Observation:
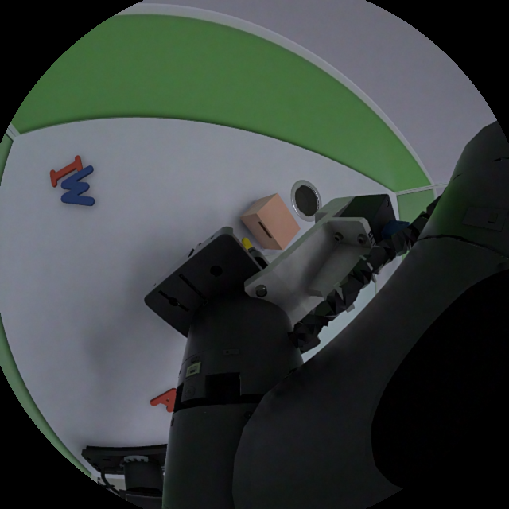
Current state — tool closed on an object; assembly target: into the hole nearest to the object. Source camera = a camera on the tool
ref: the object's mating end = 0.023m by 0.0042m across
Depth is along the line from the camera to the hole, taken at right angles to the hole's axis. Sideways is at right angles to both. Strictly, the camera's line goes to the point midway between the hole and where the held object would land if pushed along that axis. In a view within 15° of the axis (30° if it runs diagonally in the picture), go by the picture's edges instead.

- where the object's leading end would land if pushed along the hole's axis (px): (264, 229)
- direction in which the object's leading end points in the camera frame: [0.63, -0.70, 0.35]
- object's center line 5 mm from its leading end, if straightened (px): (247, 247)
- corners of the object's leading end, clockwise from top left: (245, 236), (248, 237), (256, 251), (253, 250)
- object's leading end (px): (250, 244)
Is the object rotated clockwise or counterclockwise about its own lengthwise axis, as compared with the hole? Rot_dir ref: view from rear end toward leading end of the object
clockwise
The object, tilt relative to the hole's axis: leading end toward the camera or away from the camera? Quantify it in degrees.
0°
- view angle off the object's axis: 68°
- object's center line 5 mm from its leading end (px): (247, 247)
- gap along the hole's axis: 24 mm
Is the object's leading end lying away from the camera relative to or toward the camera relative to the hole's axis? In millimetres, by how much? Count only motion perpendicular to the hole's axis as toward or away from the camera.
Can't tell exactly from this view: probably between 6 mm toward and 5 mm away. I'd look again from closer, or from another side.
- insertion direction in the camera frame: [0.62, -0.70, 0.34]
